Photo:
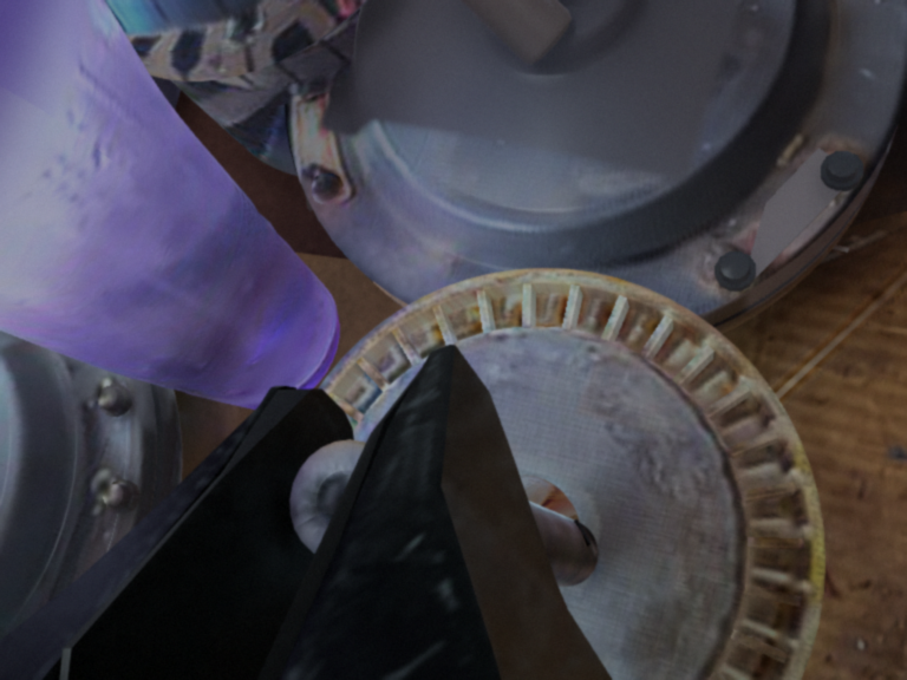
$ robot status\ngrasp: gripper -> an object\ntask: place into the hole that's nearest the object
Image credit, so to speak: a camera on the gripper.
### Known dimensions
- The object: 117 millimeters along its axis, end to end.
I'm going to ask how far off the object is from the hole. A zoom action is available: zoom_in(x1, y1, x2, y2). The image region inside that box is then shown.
zoom_in(320, 270, 730, 680)
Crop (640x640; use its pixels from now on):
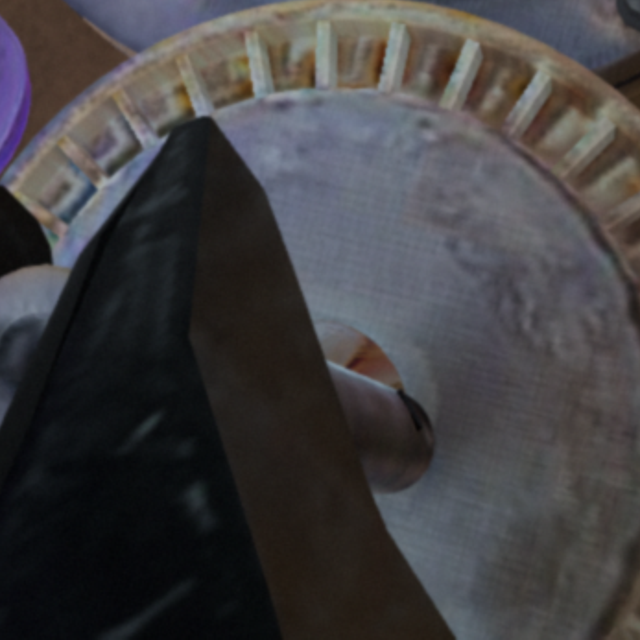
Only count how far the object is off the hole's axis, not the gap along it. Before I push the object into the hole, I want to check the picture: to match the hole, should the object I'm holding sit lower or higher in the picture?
higher
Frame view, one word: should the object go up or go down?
up
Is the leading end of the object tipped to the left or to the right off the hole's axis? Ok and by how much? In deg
0°
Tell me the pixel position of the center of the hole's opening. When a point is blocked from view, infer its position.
(312, 415)
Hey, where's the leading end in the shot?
(383, 440)
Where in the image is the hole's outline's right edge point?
(408, 413)
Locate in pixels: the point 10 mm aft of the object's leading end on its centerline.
(368, 437)
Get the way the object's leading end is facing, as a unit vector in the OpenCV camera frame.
[0.29, 0.25, 0.92]
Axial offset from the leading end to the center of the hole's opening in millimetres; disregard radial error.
Unclear from nearly end-on: about 0 to 18 mm. A side view would help.
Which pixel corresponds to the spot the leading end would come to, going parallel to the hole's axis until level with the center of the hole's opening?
(395, 444)
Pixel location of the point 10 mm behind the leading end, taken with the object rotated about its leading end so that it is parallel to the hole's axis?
(368, 435)
